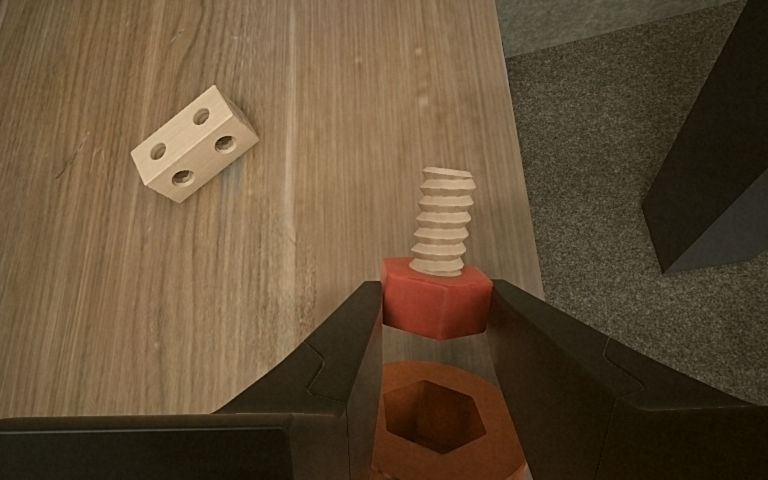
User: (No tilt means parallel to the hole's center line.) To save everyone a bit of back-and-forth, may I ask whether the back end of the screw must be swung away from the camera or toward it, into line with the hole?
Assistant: Toward

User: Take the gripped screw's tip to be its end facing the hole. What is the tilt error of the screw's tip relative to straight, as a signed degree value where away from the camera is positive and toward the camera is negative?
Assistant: -6.4°

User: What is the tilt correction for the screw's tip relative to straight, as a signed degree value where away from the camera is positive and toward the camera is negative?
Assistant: +6.4°

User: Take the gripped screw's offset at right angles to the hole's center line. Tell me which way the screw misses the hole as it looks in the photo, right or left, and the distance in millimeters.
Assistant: Left, 5 millimeters

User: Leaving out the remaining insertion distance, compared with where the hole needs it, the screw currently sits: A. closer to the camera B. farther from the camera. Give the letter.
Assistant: A

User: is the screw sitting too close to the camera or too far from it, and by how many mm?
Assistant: too close to the camera, 16 mm

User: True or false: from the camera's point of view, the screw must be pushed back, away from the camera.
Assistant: True
